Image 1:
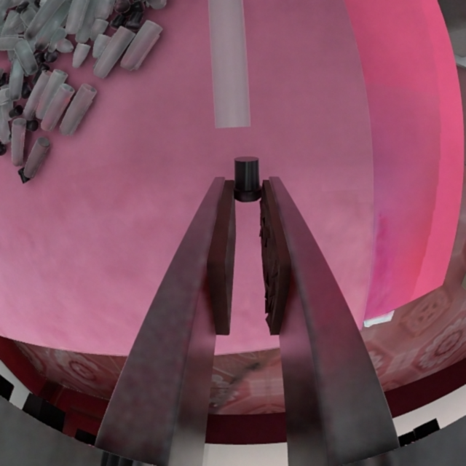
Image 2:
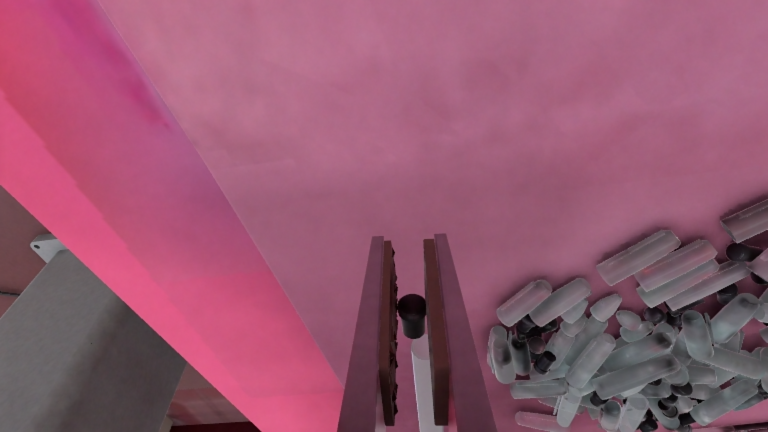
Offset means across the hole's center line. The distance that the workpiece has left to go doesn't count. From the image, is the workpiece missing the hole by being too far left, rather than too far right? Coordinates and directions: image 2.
Yes
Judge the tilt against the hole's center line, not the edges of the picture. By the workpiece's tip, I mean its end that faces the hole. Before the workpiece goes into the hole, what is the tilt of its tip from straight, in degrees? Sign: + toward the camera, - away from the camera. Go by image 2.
+4°
